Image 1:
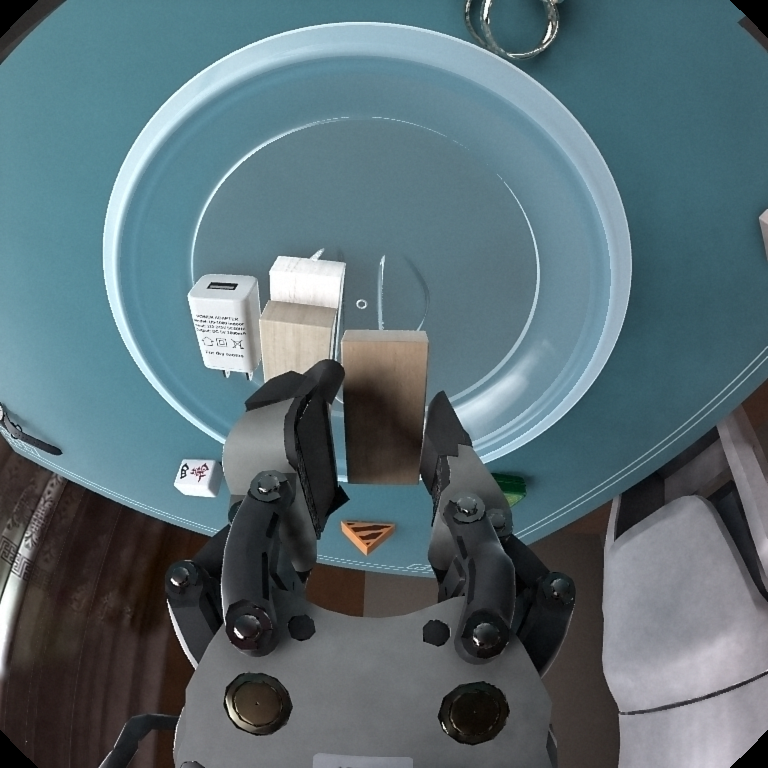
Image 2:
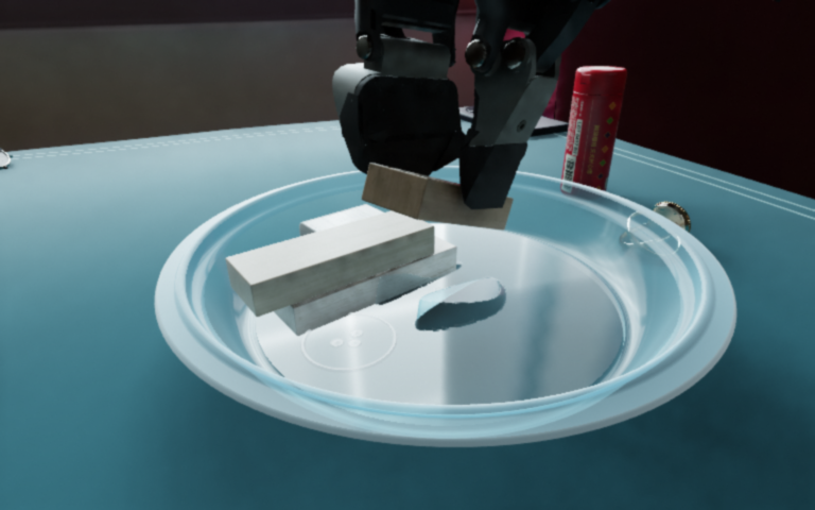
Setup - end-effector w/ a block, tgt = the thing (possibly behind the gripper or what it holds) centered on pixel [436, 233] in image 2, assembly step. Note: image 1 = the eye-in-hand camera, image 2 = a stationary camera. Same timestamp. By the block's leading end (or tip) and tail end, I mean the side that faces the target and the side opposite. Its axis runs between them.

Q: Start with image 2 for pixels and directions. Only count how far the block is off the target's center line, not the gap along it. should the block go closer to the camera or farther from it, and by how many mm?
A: farther from the camera, 19 mm
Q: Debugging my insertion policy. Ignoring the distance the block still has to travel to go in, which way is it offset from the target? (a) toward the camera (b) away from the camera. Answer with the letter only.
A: a
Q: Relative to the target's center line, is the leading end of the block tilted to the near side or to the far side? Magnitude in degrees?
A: Near side, 17 deg
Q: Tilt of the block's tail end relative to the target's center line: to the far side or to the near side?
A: Far side
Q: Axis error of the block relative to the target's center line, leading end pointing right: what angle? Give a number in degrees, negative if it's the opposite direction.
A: -14
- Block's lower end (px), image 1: (384,403)
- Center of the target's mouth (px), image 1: (354,349)
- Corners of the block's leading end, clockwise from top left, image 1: (345,329), (425,330), (417,464), (350,463)
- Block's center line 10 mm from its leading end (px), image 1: (384,415)
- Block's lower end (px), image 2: (437,216)
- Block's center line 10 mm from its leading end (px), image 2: (444,192)
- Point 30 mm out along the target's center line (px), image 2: (437,169)
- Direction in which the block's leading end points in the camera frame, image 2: [-0.25, 0.95, 0.18]
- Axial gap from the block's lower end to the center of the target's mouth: 0.016 m
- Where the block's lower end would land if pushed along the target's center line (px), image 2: (437,252)
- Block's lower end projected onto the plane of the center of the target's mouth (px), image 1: (385,374)
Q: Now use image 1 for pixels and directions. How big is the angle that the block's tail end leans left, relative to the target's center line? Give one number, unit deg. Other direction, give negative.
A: 1
